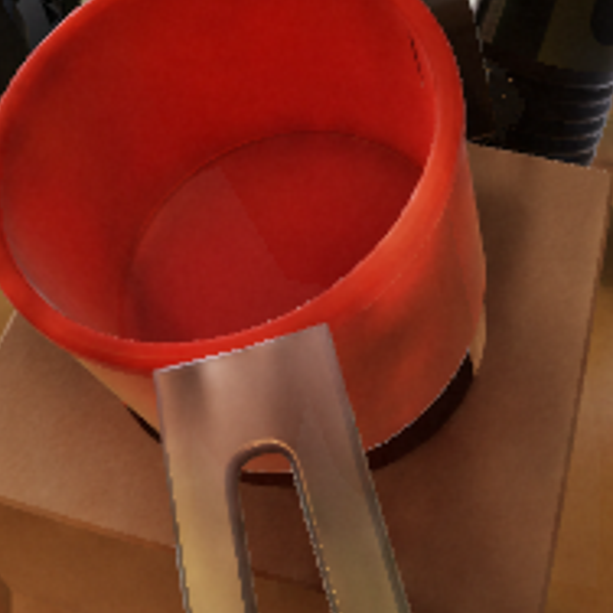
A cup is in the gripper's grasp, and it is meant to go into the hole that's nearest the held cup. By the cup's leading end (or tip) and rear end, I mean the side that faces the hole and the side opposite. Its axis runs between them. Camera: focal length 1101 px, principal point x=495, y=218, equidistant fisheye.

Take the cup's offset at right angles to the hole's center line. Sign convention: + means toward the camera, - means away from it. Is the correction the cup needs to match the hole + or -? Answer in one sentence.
The correction is -.
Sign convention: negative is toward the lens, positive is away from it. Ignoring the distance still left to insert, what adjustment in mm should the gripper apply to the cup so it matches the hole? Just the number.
1.4
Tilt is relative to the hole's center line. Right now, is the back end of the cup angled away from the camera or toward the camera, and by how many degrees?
Toward the camera, 8 degrees
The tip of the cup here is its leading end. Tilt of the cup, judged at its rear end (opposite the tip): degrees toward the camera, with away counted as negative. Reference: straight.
8°
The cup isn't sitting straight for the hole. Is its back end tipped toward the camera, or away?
Toward
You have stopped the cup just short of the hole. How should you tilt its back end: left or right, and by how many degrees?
Right, 12°
